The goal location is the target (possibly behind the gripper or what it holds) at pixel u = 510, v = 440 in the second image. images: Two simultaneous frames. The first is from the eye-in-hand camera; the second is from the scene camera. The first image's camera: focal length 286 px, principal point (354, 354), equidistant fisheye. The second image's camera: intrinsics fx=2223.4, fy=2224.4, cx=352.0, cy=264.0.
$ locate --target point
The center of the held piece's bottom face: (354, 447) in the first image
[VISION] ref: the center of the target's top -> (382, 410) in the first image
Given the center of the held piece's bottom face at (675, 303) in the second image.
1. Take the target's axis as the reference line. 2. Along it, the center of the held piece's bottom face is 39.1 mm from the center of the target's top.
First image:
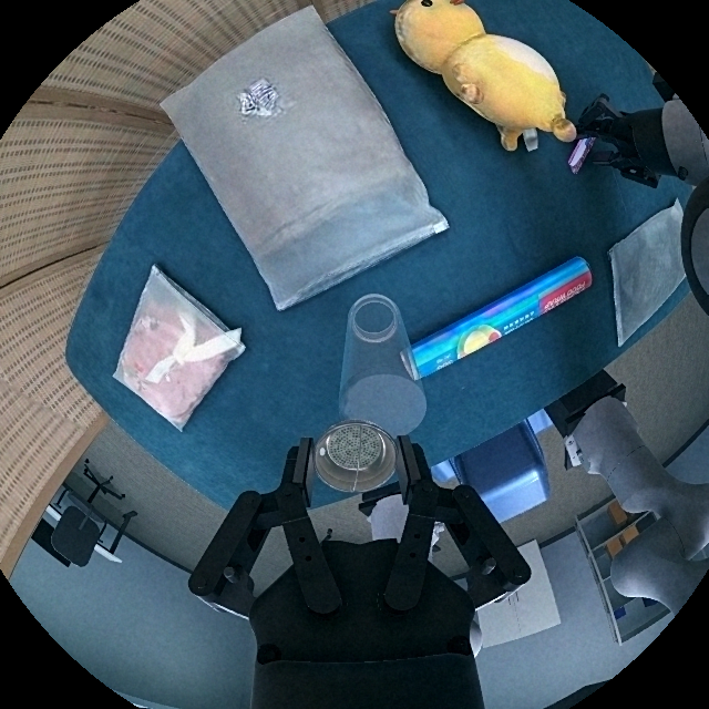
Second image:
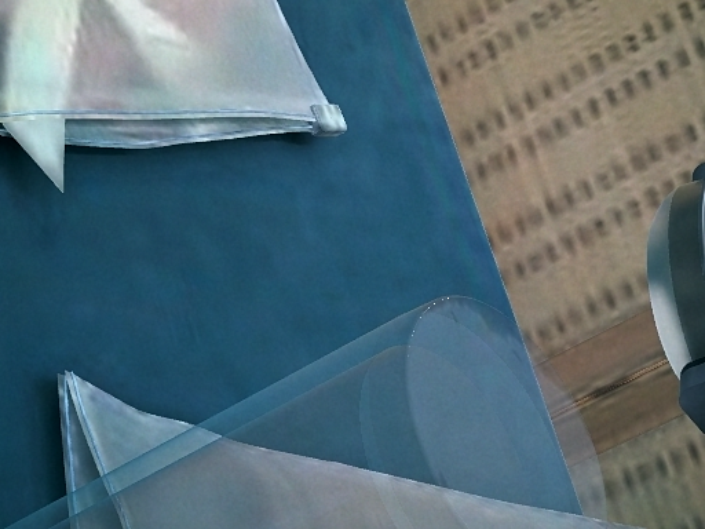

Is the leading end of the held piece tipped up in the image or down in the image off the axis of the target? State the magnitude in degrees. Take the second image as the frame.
Up, 15°

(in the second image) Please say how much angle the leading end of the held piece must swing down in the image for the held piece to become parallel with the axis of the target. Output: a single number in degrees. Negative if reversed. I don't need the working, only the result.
+15

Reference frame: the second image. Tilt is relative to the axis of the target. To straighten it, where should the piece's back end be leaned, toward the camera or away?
It should be leaned toward the camera.

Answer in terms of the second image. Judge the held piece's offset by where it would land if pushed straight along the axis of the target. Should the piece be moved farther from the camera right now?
No

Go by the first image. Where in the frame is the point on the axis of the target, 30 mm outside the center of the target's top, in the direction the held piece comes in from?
(385, 440)

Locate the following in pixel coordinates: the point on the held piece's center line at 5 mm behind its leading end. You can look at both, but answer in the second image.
(698, 298)

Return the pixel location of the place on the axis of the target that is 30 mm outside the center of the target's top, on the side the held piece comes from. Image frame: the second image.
(628, 383)

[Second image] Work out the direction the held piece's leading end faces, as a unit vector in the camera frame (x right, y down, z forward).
[-0.89, 0.19, 0.40]

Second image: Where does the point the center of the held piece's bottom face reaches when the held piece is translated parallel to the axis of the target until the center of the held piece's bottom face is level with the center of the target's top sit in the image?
(525, 378)

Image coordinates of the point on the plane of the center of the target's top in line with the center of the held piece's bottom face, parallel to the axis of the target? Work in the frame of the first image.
(356, 407)

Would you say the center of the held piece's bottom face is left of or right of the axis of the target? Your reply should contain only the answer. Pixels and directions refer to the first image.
Left

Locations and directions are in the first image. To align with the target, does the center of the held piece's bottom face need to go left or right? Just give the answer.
Right
